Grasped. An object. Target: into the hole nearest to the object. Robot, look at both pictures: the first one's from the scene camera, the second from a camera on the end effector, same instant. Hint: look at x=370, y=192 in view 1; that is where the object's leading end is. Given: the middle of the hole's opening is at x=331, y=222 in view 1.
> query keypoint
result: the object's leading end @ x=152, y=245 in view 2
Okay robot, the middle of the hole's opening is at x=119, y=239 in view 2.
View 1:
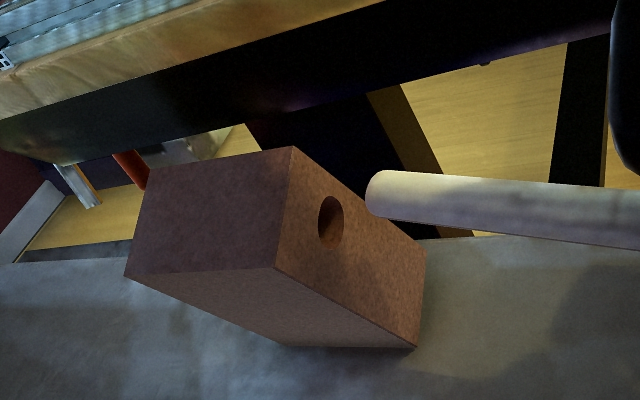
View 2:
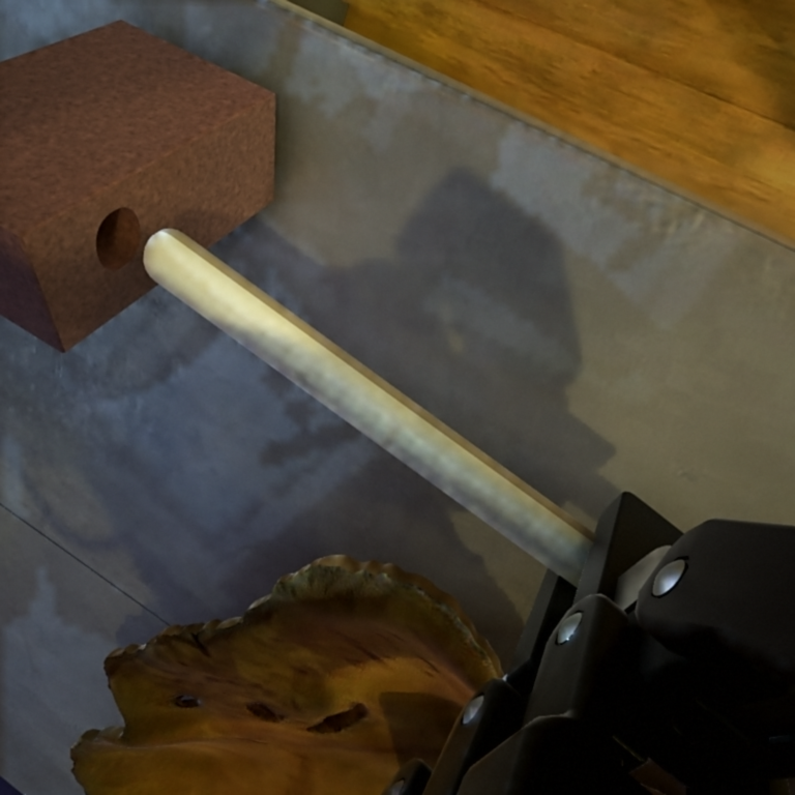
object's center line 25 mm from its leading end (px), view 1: x=469, y=202
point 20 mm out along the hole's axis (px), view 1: x=406, y=215
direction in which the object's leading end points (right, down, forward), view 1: [-0.80, -0.09, 0.60]
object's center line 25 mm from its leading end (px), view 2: x=263, y=324
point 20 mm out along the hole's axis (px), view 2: x=200, y=285
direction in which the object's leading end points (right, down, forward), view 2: [-0.82, -0.58, 0.02]
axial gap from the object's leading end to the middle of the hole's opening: 11 mm
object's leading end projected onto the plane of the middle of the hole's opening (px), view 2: x=105, y=219
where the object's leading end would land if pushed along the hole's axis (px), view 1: x=330, y=197
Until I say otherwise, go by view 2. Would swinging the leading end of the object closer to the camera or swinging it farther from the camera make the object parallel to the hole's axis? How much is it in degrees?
10° farther
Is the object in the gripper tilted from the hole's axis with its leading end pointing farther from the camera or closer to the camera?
closer
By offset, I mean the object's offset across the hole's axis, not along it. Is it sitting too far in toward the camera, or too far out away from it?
Too far in toward the camera
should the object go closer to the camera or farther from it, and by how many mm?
farther from the camera, 6 mm
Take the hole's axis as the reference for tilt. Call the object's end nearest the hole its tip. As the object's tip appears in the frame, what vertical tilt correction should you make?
Tip tilted down
